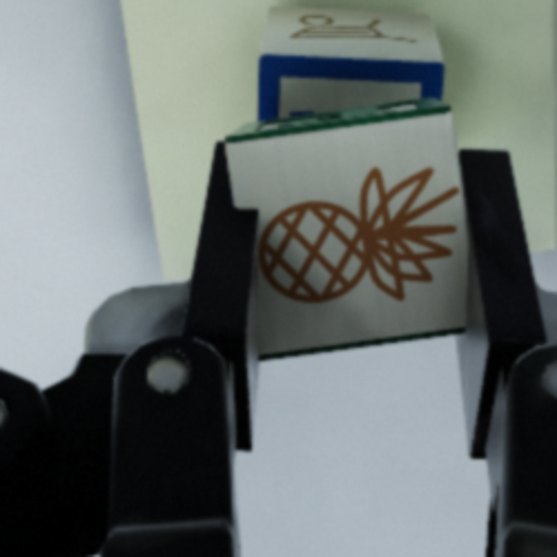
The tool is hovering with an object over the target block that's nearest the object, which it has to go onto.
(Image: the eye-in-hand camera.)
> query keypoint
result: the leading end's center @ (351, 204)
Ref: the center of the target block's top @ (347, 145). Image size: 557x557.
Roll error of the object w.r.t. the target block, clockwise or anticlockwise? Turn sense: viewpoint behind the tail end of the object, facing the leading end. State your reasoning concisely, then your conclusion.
Across its leading end, its midline runs from (257, 217) to (445, 191)
Matched to the target block, that would run from (256, 199) to (446, 208)
So it's rolled about 11° anticlockwise
Final answer: Anticlockwise

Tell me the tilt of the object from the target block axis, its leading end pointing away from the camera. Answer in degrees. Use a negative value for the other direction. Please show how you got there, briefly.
If it were straight, the object would be seen about 26° from end-on
It's seen about 8° from end-on
Its tail end leans 26 - 8 = 18° nearer to the camera, so its leading end points further from the camera
Final answer: +18

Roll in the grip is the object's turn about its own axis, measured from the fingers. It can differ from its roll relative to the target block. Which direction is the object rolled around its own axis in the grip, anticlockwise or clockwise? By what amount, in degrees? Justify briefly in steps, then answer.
Across its leading end, its midline runs from (257, 217) to (445, 191)
Square in the fingers, that would run from (256, 202) to (446, 206)
So it's rolled about 9° anticlockwise
Final answer: 9° anticlockwise

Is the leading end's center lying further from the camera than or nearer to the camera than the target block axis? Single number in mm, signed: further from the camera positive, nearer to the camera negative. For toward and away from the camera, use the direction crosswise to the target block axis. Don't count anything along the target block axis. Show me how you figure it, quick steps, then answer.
Leading end at (351, 204), target block at (347, 145)
Gap along the axis ≈ 10.1 mm
Pushed straight on, it lands at (350, 177)
Its miss has a component of 31.7 px further from the camera
Scale that way ≈ 5.63 px/mm
Offset = 31.7 / 5.63 = 5.6 mm
Final answer: +5.6
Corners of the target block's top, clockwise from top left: (258, 54), (445, 62), (431, 230), (255, 224)
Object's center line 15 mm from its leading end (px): (352, 218)
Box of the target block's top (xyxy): [255, 54, 445, 230]
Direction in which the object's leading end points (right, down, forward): [0.00, -0.06, 1.00]
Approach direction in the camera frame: [0.00, -0.37, 0.93]
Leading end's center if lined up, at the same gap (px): (348, 171)
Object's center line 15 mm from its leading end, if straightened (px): (353, 250)
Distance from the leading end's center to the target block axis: 5.6 mm
